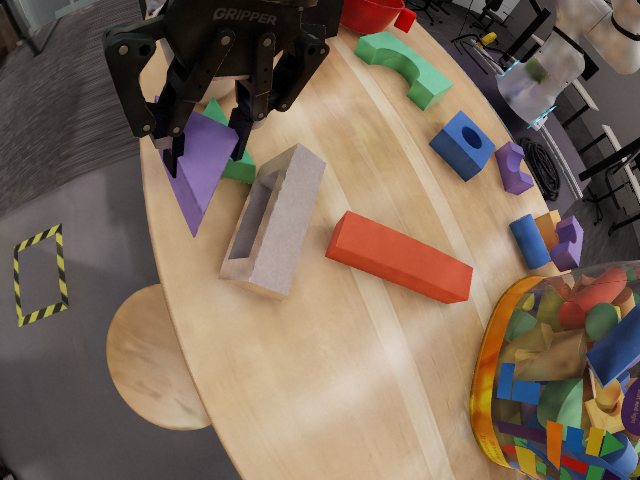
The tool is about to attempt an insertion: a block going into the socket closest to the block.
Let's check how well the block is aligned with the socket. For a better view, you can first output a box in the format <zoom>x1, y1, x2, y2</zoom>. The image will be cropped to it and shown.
<zoom>80, 40, 340, 300</zoom>
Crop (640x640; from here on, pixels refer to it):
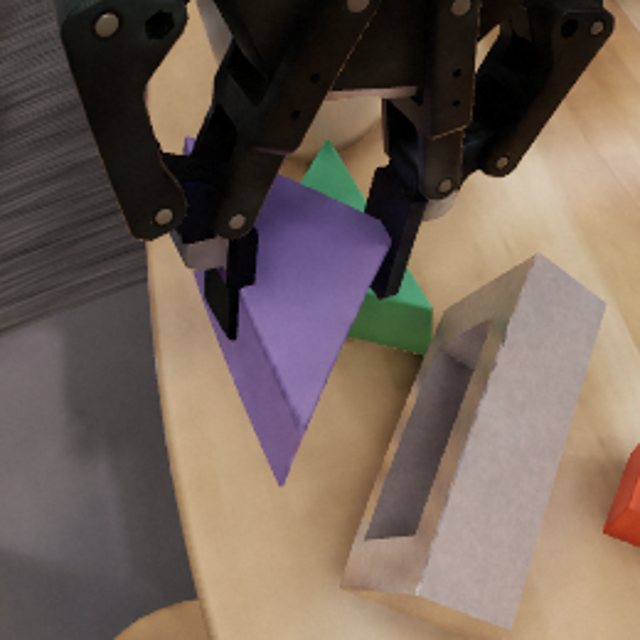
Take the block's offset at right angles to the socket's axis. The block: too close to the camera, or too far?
Too close
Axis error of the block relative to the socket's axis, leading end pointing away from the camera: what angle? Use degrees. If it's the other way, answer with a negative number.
-11
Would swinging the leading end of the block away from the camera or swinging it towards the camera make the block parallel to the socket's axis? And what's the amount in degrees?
11° away
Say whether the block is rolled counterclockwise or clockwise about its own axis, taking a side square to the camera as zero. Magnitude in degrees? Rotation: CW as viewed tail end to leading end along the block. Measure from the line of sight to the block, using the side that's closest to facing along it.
34° counterclockwise
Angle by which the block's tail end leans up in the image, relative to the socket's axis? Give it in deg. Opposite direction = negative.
-5
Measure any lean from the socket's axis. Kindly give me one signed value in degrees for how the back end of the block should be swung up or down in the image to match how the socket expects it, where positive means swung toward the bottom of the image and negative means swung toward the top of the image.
-5°
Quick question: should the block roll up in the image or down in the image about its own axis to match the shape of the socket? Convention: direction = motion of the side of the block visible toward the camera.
Down
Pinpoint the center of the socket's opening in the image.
x=426, y=428
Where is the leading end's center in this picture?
x=339, y=353
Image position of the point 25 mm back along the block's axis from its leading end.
x=262, y=319
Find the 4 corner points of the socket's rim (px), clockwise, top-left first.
x=437, y=347, x=495, y=314, x=415, y=535, x=363, y=540
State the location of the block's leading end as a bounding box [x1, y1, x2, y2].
[282, 228, 400, 488]
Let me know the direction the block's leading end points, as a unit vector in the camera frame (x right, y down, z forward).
[0.83, 0.37, 0.41]
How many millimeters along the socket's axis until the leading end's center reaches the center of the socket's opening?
39 mm
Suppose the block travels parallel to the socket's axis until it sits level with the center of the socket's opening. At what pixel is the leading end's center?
x=446, y=414
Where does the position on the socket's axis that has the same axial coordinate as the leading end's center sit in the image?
x=322, y=371
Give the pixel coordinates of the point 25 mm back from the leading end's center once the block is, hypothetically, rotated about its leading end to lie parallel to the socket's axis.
x=265, y=312
